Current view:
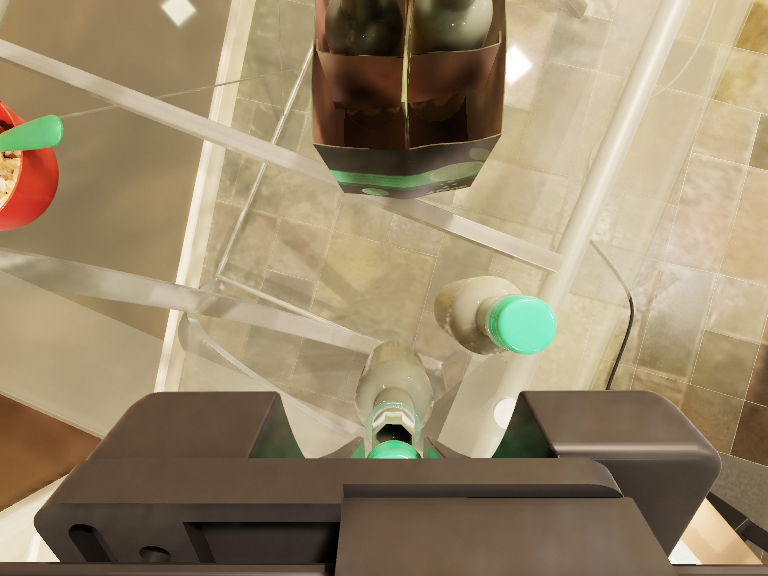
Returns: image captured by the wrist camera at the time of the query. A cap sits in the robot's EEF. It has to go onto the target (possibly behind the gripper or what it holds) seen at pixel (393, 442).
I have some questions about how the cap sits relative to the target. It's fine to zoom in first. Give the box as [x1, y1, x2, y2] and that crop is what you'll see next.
[320, 400, 480, 560]
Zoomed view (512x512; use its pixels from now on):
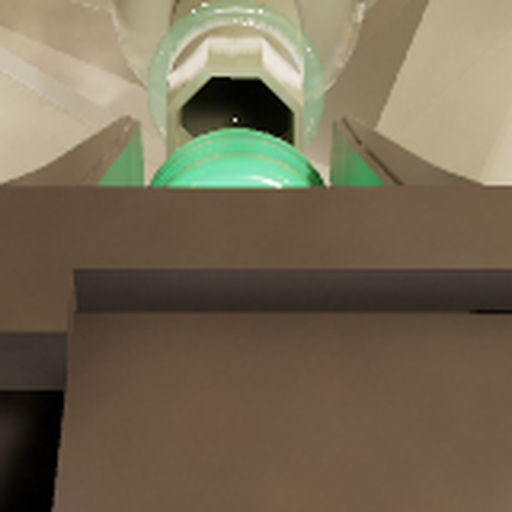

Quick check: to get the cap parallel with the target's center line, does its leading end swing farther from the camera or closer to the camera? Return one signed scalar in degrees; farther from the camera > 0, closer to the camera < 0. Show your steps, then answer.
Leading end at (237, 235)
10 mm back along its center line: (238, 260)
If it were straight, that would be at (237, 275)
The difference has a component of 14.2 px closer to the camera
At about 8.48 px/mm, that's 14.2 / 8.48 = 1.7 mm
Its rear end leans asin(1.7 / 10) = 10° that way, so its leading end points farther from the camera
Answer: -10

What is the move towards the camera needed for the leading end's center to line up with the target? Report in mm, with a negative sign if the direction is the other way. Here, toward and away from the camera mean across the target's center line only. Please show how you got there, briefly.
Leading end at (237, 235), target at (234, 136)
Gap along the axis ≈ 10.9 mm
Pushed straight on, it lands at (237, 196)
Its miss has a component of 60.4 px farther from the camera
Scale that way ≈ 7.4 px/mm
Offset = 60.4 / 7.4 = 8.2 mm
Answer: 8.2

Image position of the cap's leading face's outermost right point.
(338, 237)

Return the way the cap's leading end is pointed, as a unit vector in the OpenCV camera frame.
[0.01, 0.18, 0.98]

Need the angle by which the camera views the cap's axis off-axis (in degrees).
16

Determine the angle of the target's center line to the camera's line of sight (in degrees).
22

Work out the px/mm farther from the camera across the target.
7.4
